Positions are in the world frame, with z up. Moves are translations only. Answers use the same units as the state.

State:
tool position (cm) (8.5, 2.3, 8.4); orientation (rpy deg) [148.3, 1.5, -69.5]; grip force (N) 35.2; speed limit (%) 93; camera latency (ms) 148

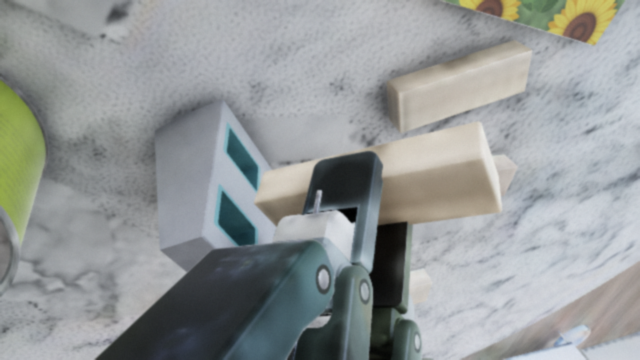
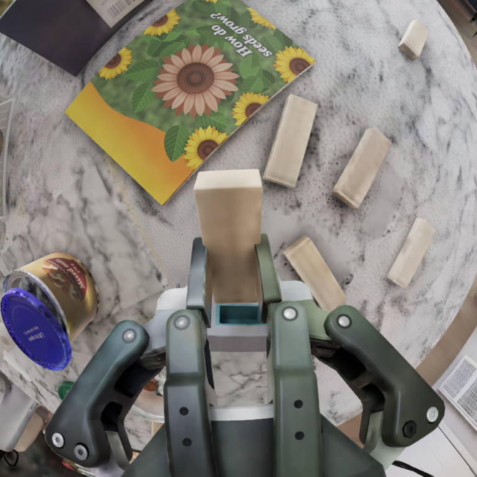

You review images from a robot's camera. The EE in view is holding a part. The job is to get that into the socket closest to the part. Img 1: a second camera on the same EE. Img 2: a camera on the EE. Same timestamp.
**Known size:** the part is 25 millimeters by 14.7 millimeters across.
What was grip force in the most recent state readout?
35.2 N
